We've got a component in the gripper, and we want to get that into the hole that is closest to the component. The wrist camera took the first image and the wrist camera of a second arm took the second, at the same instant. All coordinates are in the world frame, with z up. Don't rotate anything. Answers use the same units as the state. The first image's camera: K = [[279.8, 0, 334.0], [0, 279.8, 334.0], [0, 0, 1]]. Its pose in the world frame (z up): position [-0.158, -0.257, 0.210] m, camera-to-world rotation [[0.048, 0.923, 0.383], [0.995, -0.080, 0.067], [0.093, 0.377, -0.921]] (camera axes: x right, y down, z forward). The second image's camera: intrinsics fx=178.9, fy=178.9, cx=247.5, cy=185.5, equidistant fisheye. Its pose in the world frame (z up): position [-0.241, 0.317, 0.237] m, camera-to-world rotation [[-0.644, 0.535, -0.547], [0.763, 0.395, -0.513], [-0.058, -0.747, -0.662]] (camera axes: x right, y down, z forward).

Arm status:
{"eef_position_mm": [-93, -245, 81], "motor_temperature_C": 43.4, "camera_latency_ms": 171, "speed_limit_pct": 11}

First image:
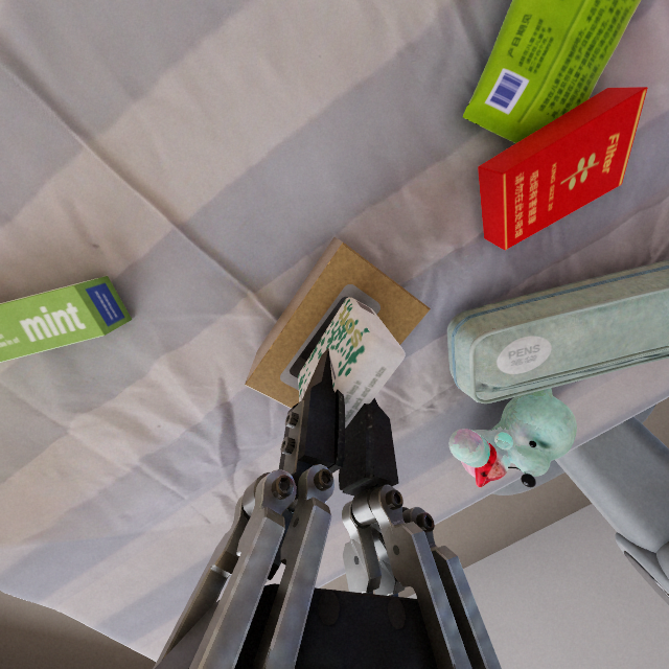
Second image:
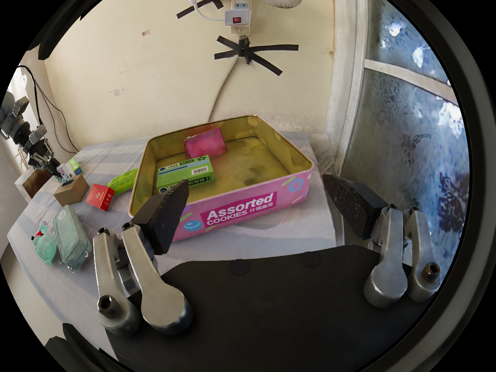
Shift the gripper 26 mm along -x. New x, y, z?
[-119, -245, 81]
